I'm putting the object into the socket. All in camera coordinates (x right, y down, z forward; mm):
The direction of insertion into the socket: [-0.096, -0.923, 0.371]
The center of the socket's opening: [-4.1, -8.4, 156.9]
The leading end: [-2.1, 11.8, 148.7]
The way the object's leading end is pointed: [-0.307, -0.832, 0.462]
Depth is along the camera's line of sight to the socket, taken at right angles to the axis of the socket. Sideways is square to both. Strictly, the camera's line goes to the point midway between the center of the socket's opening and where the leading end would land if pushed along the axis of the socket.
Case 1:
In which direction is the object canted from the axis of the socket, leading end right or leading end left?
Left

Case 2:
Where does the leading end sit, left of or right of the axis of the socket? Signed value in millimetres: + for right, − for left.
-0.2

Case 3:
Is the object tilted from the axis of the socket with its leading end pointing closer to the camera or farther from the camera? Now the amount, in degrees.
Farther, 7 deg
